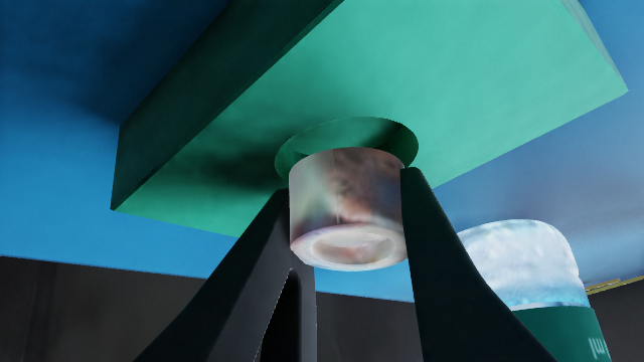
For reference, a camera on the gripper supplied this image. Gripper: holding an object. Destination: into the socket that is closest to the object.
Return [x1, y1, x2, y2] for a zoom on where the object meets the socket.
[250, 70, 520, 340]
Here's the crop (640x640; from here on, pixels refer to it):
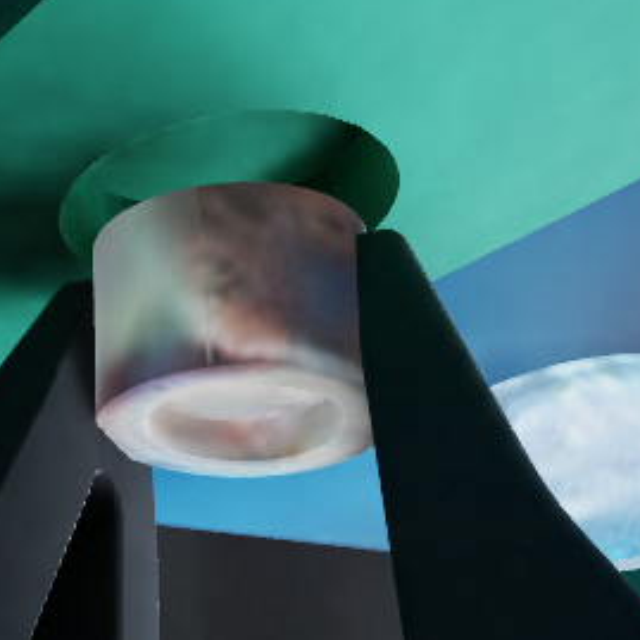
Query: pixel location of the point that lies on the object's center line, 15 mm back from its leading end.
(241, 431)
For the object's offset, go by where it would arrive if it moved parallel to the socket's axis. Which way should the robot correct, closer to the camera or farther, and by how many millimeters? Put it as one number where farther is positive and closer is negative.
-0.8 mm
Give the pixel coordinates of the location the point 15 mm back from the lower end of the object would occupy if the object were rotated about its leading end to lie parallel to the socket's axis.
(257, 428)
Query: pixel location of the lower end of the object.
(229, 251)
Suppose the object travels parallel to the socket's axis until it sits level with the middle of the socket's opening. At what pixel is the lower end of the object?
(224, 219)
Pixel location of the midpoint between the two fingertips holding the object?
(243, 304)
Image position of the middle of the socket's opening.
(229, 212)
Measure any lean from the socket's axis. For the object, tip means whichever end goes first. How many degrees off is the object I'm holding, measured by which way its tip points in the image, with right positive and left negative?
5°
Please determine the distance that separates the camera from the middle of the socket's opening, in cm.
8.9 cm
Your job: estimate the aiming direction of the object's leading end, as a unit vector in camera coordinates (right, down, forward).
[-0.03, -0.89, 0.46]
